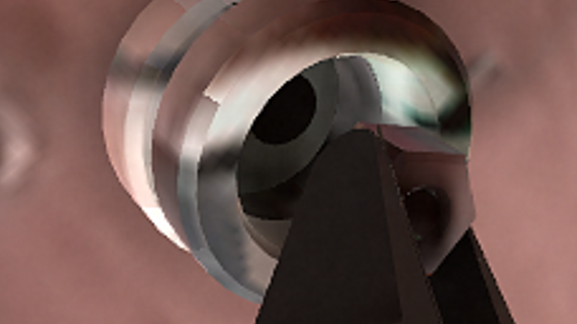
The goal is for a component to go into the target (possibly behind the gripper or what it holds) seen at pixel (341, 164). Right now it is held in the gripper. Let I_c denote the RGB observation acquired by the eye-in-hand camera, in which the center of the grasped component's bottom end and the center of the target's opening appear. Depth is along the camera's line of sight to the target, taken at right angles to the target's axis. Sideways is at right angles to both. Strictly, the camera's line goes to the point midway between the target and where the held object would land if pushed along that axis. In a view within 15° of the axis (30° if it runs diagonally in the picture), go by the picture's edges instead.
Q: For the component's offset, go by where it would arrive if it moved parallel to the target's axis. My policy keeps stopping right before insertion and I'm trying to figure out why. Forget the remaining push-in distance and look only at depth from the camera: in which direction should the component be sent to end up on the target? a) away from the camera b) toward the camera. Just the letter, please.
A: b
